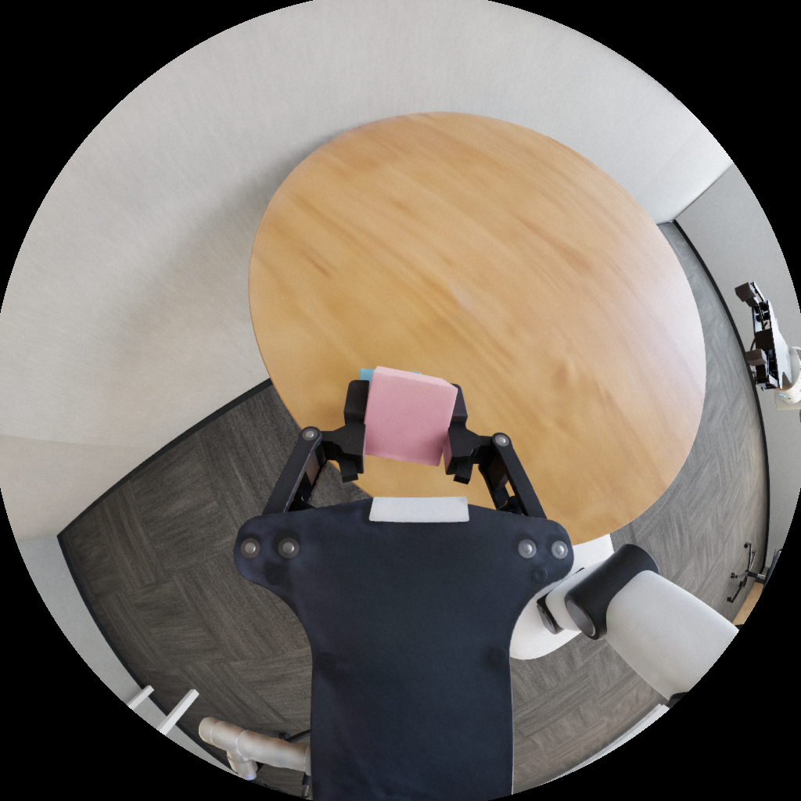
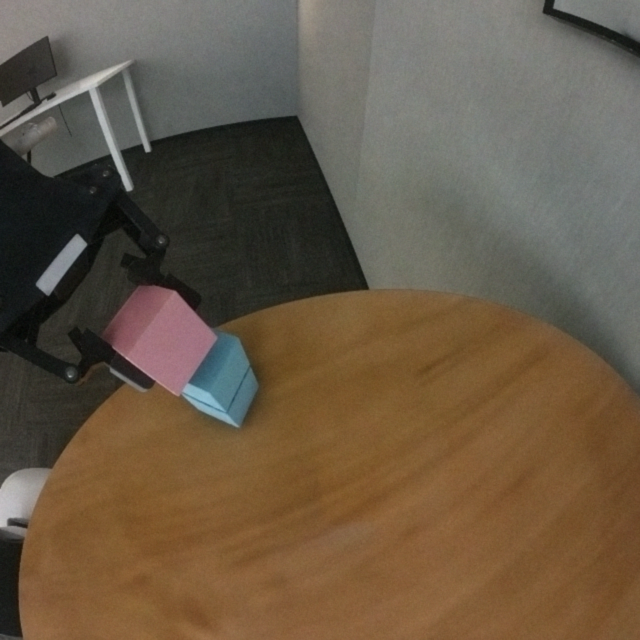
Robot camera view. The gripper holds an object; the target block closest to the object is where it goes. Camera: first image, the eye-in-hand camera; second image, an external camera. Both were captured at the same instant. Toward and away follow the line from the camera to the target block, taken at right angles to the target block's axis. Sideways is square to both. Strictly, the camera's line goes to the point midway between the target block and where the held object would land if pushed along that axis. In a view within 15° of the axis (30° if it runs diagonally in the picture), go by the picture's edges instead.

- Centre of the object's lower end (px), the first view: [403, 404]
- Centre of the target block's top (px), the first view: [388, 400]
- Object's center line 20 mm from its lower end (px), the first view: [406, 415]
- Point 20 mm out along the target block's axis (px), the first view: [388, 392]
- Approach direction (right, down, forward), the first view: [-0.04, 0.16, 0.99]
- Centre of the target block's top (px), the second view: [196, 352]
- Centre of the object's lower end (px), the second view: [179, 356]
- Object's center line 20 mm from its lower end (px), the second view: [150, 330]
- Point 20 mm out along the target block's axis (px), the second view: [182, 330]
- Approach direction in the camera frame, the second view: [-0.02, 0.54, 0.84]
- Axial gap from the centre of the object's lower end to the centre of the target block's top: 7.2 mm
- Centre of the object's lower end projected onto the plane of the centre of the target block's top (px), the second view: [185, 363]
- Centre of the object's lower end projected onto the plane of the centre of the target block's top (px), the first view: [402, 406]

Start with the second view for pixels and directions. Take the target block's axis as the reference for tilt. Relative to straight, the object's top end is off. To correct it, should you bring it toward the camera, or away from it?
toward

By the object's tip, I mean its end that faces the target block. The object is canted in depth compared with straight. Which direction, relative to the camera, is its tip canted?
Toward the camera

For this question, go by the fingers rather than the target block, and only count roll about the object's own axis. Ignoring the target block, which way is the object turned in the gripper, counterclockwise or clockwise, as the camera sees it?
It's turned clockwise in the gripper.

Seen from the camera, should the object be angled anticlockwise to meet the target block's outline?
Yes

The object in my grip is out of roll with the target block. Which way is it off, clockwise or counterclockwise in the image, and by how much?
Clockwise, by 7°.
